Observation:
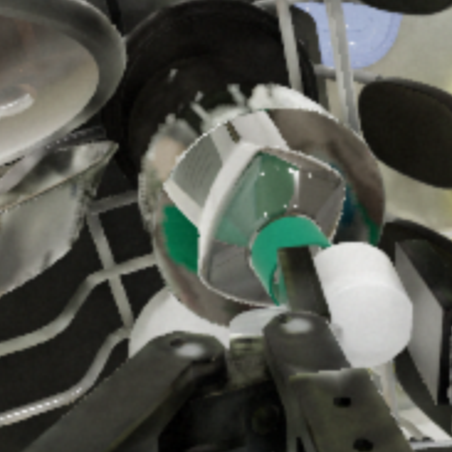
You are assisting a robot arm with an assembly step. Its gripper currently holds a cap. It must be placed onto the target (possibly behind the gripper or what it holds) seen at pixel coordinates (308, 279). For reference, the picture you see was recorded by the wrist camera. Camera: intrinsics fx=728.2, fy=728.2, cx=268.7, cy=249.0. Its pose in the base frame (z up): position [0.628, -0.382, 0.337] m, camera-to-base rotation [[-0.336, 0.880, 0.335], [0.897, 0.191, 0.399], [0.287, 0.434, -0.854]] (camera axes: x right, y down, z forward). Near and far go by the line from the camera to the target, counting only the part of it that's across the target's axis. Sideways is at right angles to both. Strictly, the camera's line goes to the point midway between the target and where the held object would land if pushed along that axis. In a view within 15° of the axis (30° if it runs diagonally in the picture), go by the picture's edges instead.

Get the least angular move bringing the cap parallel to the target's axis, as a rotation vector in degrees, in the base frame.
[-10, -5, 0]
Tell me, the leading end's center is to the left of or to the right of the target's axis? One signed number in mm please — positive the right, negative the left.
7
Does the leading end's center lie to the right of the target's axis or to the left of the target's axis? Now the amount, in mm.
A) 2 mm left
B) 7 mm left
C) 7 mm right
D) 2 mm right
C
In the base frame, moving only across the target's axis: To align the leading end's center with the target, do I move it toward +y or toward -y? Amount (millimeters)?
-y, 7 mm
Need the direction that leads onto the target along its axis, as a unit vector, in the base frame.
[0.00, 0.00, -1.00]
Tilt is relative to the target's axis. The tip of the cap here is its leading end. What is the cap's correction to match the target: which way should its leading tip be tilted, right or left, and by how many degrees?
Left, 10 degrees
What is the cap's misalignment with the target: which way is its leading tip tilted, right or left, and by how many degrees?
Right, 10 degrees
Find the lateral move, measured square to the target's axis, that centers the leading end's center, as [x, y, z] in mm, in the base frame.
[3.4, -6.8, 0.0]
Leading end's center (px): (347, 285)
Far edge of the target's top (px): (328, 306)
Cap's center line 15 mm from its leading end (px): (361, 320)
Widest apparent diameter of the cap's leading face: 98 px
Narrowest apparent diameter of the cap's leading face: 82 px
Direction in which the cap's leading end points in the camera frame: [-0.10, -0.47, 0.88]
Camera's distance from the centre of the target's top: 17.8 cm
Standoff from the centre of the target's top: 7 mm
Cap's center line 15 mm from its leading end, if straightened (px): (373, 317)
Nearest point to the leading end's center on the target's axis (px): (317, 292)
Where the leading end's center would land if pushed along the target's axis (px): (337, 272)
